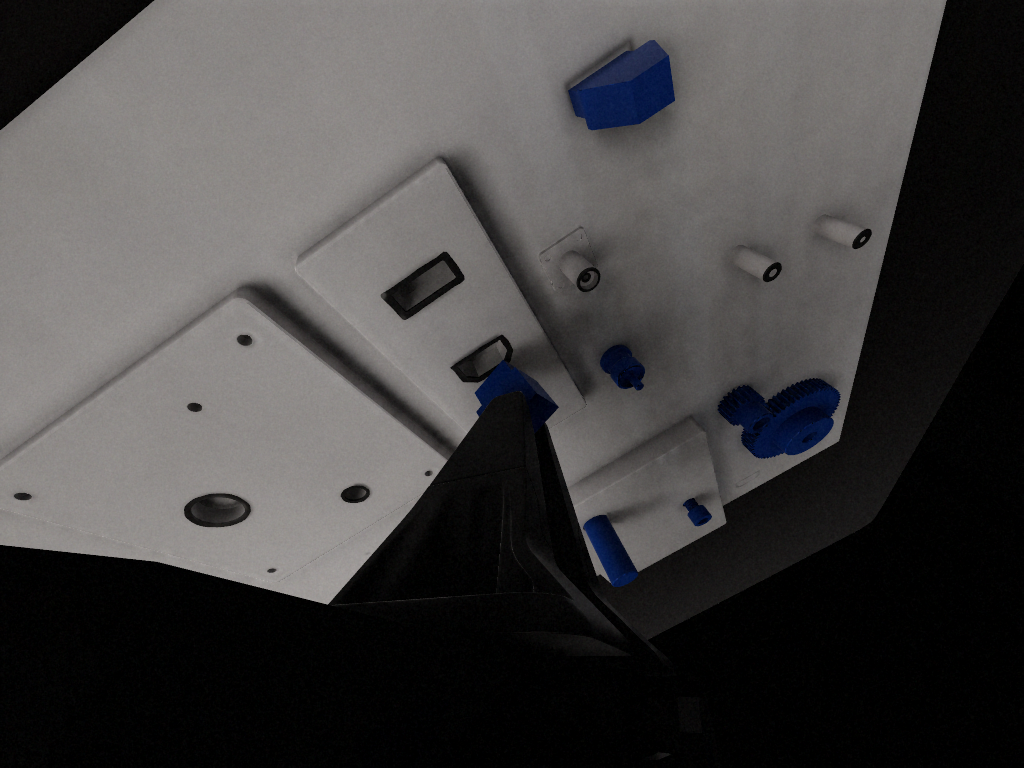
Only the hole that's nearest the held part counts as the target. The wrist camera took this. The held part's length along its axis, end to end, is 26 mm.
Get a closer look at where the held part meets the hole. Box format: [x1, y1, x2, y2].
[430, 300, 550, 420]
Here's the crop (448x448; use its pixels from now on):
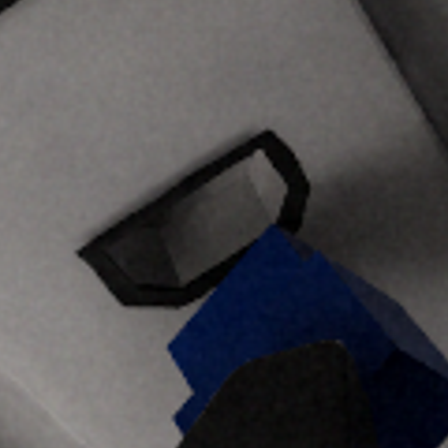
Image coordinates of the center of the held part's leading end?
(246, 302)
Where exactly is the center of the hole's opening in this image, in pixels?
(206, 231)
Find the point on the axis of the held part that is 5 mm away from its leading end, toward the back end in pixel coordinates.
(266, 330)
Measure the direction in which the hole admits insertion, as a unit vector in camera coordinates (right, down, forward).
[-0.30, -0.62, 0.73]
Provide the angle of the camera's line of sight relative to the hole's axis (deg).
39°
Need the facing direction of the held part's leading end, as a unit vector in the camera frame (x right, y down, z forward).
[-0.41, -0.55, 0.73]
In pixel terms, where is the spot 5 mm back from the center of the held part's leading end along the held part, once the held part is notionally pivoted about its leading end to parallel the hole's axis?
(260, 333)
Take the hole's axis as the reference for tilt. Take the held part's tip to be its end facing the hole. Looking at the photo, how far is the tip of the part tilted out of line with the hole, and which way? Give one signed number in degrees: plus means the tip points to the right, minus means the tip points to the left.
-7°
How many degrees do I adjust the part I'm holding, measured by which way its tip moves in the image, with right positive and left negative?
7°
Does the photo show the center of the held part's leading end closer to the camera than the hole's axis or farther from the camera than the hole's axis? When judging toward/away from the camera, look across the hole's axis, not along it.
Farther
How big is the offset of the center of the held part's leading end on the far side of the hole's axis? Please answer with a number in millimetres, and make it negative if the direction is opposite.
+5.5
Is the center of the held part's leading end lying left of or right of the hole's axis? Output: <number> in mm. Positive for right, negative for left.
+0.9
